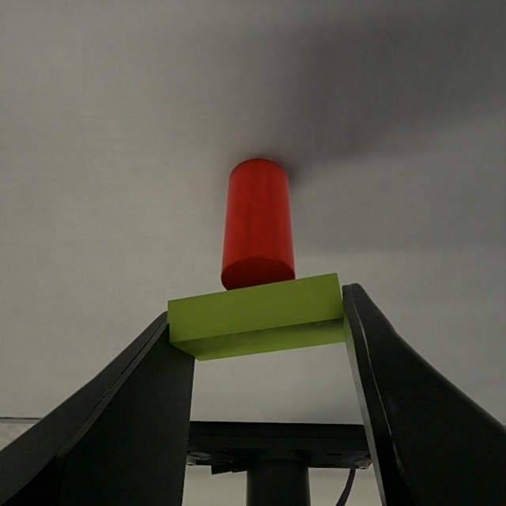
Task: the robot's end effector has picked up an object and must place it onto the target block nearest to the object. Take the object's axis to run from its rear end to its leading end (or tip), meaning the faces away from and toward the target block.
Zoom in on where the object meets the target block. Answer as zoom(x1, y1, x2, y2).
zoom(100, 130, 410, 440)
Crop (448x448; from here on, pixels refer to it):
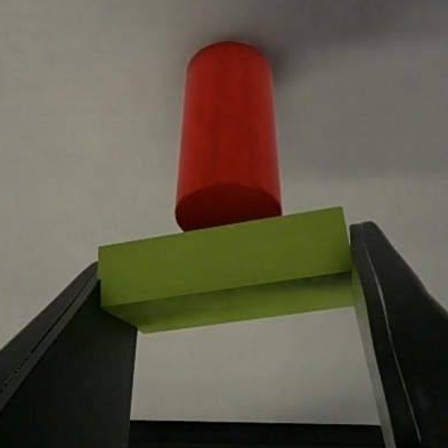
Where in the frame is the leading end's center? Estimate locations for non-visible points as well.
(230, 247)
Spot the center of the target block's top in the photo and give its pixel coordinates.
(228, 217)
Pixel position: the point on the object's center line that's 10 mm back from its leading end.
(233, 292)
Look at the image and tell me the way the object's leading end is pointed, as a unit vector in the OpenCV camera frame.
[-0.07, -0.88, 0.47]
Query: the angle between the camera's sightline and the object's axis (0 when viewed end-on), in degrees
69°
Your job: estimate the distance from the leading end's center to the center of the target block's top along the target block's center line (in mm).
8.3 mm
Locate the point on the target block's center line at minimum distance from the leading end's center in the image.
(228, 248)
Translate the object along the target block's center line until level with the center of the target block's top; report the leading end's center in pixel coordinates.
(230, 217)
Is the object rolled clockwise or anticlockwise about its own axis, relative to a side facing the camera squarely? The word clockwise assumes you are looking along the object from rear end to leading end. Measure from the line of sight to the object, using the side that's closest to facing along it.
Anticlockwise
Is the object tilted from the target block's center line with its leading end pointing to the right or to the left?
Left
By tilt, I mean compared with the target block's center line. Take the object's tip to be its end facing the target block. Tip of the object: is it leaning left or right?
Left.
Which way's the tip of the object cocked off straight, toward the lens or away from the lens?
Toward
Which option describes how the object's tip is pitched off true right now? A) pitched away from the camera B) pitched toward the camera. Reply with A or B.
B
